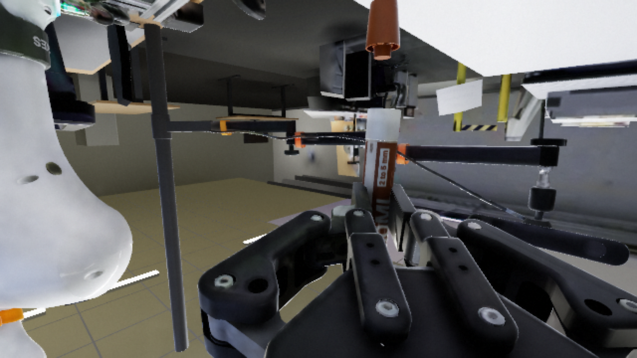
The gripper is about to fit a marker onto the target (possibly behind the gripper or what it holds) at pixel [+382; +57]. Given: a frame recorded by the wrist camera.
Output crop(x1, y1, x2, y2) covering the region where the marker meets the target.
crop(310, 30, 490, 210)
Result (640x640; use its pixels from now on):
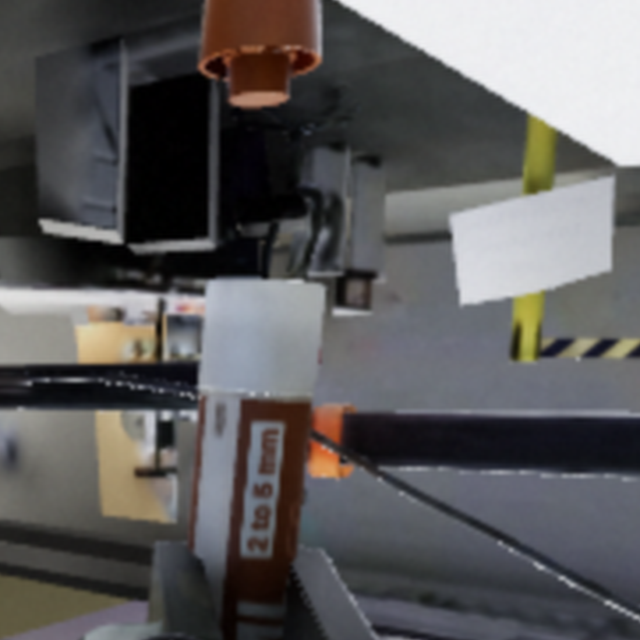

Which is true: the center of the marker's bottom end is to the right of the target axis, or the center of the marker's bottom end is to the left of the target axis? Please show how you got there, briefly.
Leading end at x=266, y=282, target at x=258, y=99
Gap along the axis ≈ 28.5 mm
Pushed straight on, it lands at x=271, y=86
Its miss has a component of 13.0 px right
Scale that way ≈ 6.73 px/mm
Offset = 13.0 / 6.73 = 1.9 mm
Answer: Right

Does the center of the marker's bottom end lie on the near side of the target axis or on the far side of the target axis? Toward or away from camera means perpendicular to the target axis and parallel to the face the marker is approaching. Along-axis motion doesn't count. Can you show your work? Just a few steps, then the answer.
Leading end at x=266, y=282, target at x=258, y=99
Gap along the axis ≈ 28.5 mm
Pushed straight on, it lands at x=271, y=86
Its miss has a component of 12.6 px to the near side
Scale that way ≈ 1.68 px/mm
Offset = 12.6 / 1.68 = 7.5 mm
Answer: Near side

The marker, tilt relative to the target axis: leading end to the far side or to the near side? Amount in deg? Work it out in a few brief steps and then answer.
If it were straight, the marker would be seen about 86° from end-on
It's seen about 87° from end-on
Its rear end leans 87 - 86 = 1° to the far side, so its leading end points to the near side
Answer: Near side, 1°
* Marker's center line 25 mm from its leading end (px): x=250, y=445
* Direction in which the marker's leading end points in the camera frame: [0.05, -0.98, -0.19]
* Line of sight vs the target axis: 77°
